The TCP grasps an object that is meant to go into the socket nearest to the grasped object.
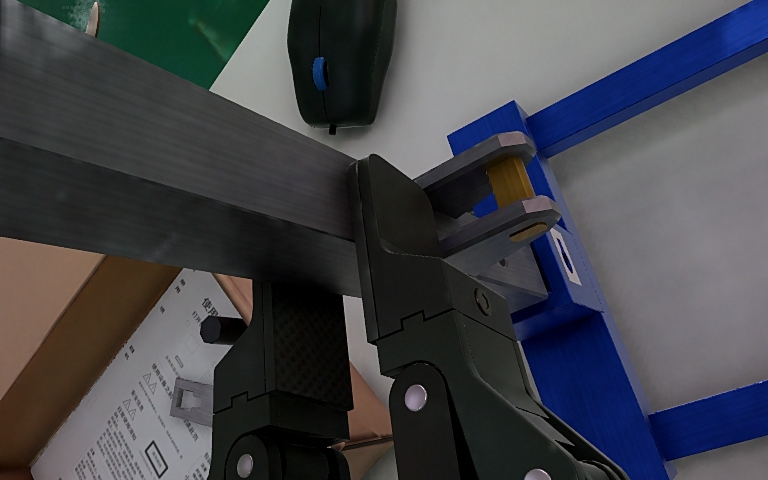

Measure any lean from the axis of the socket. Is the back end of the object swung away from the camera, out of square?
Yes

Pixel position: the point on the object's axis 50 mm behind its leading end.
(433, 256)

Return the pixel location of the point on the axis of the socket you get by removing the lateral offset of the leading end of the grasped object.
(503, 271)

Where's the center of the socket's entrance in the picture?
(508, 273)

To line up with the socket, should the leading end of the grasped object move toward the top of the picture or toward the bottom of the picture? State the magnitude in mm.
up, 1.9 mm

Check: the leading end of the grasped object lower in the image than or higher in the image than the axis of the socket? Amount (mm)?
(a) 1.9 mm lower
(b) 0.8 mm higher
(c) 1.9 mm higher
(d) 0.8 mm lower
a

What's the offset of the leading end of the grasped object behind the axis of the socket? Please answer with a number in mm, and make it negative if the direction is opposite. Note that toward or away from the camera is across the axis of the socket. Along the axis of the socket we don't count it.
-3.2

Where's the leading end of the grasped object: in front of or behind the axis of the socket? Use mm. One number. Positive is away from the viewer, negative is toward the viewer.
-3.2

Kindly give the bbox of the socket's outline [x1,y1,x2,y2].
[469, 230, 550, 315]

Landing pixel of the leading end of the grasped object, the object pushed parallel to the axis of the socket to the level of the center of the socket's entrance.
(515, 282)

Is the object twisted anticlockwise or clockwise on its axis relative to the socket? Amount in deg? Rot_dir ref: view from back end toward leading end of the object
0°

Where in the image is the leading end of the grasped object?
(510, 280)

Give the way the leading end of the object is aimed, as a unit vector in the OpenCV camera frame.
[0.55, 0.17, 0.82]
